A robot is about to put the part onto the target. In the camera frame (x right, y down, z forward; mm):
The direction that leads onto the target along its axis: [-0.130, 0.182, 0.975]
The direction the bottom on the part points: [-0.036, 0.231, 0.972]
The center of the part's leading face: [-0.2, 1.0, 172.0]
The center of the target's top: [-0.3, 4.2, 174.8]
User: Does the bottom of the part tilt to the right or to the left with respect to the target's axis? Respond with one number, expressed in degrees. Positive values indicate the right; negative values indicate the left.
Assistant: 5
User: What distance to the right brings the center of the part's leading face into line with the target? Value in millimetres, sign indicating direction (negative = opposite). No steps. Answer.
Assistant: 0.4
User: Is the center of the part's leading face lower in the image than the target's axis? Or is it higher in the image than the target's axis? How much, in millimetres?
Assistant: higher, 2.6 mm
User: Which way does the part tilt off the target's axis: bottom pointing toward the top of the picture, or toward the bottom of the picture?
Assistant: down
